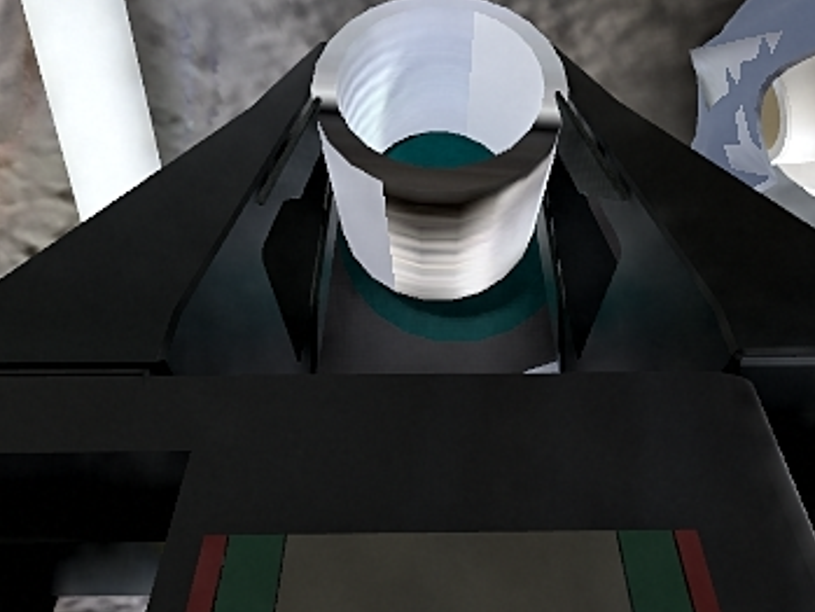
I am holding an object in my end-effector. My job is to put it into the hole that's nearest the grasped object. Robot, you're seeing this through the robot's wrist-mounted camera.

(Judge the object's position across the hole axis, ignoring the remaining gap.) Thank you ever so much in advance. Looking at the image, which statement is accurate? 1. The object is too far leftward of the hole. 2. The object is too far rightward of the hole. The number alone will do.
1
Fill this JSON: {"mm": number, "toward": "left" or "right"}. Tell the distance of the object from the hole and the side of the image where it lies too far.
{"mm": 3.6, "toward": "left"}
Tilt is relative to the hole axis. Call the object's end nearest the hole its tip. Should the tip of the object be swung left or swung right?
It should be swung right.
